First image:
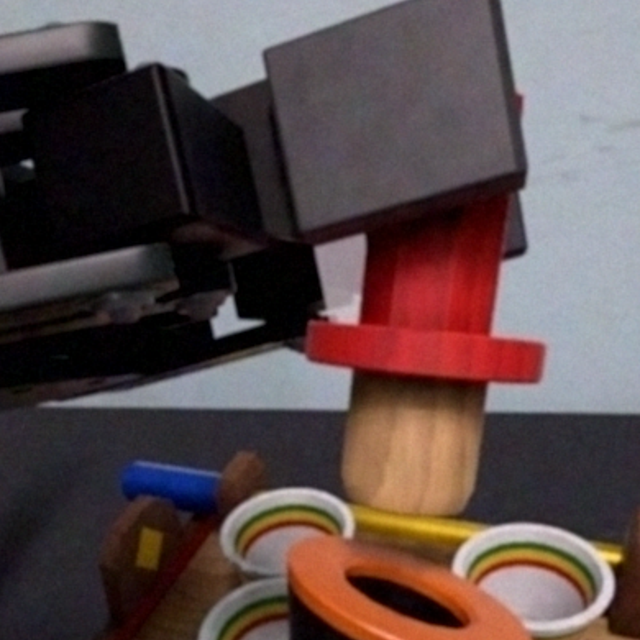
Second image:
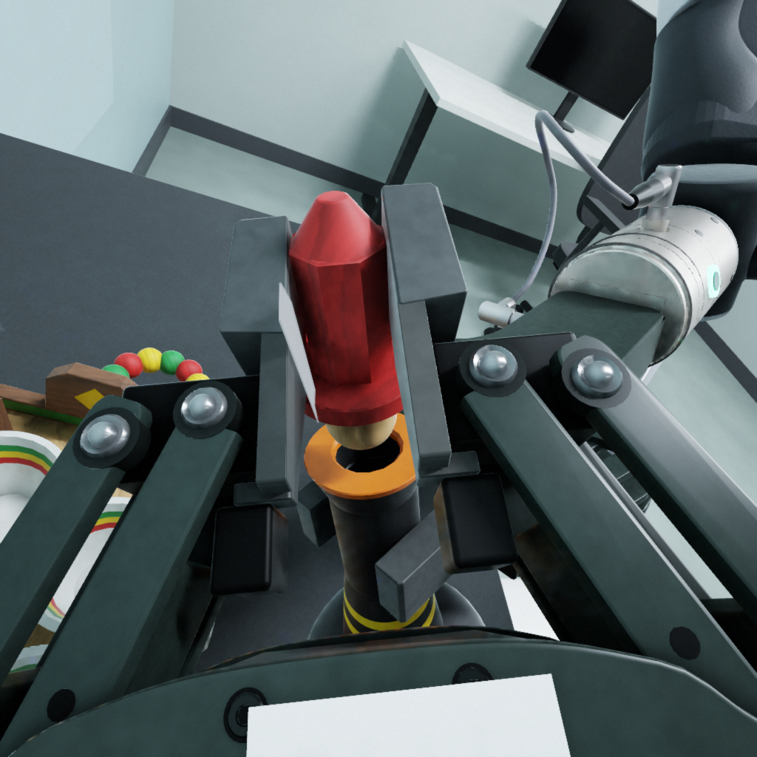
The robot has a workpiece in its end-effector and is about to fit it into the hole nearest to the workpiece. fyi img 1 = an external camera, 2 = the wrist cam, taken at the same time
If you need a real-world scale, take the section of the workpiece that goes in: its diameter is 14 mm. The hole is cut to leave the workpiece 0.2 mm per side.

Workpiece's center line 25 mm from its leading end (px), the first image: (433, 260)
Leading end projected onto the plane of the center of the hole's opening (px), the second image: (366, 458)
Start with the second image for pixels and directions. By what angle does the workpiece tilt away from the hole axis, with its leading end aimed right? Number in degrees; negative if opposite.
-1
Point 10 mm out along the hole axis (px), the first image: (441, 506)
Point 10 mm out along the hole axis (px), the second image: (361, 409)
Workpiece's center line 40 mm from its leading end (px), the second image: (337, 236)
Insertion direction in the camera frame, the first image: [-0.31, 0.92, 0.24]
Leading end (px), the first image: (403, 502)
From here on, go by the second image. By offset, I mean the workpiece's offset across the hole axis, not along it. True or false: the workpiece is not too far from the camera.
True
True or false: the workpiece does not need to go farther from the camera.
False
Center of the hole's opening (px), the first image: (408, 590)
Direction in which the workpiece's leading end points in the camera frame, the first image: [-0.09, 0.97, 0.21]
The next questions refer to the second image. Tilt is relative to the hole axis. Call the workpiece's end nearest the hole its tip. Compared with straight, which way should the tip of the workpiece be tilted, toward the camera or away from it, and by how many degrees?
Toward the camera, 13°
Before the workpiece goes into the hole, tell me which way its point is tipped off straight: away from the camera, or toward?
Away
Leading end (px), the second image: (362, 425)
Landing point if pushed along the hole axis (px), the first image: (375, 576)
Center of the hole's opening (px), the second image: (367, 446)
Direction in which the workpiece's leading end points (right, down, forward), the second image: [0.06, 0.71, 0.70]
